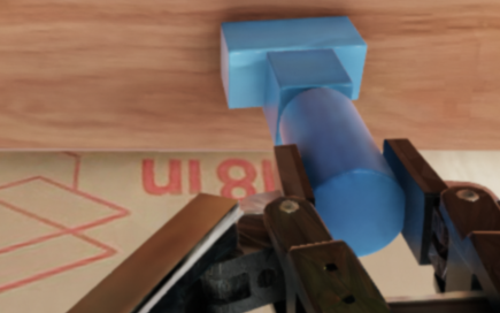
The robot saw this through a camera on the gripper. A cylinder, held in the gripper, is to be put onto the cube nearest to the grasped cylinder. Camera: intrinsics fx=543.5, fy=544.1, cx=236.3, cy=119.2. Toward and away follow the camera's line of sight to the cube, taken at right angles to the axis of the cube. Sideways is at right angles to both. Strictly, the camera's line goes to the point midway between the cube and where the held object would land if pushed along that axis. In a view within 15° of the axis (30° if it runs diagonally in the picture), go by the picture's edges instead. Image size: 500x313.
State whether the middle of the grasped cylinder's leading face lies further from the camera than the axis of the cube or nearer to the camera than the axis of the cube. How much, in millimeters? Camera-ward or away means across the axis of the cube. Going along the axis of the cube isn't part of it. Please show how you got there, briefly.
Leading end at (318, 123), cube at (313, 118)
Gap along the axis ≈ 7.0 mm
Pushed straight on, it lands at (313, 113)
Its miss has a component of 4.9 px nearer to the camera
Scale that way ≈ 1.98 px/mm
Offset = 4.9 / 1.98 = 2.5 mm
Answer: 2.5 mm nearer
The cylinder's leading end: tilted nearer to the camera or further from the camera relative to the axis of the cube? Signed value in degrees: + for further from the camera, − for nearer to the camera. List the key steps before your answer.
Leading end at (318, 123)
50 mm back along its center line: (346, 195)
If it were straight, that would be at (361, 220)
The difference has a component of 25.7 px nearer to the camera
At about 2.22 px/mm, that's 25.7 / 2.22 = 11.6 mm
Its tail end leans asin(11.6 / 50) = 13° that way, so its leading end points further from the camera
Answer: 13
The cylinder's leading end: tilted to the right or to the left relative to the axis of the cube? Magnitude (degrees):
1 degree right
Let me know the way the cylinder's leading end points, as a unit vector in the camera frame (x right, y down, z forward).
[-0.03, -0.41, 0.91]
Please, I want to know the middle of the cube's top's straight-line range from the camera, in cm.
21.5 cm
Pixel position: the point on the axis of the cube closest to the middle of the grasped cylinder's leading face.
(318, 129)
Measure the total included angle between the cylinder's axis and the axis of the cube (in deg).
13
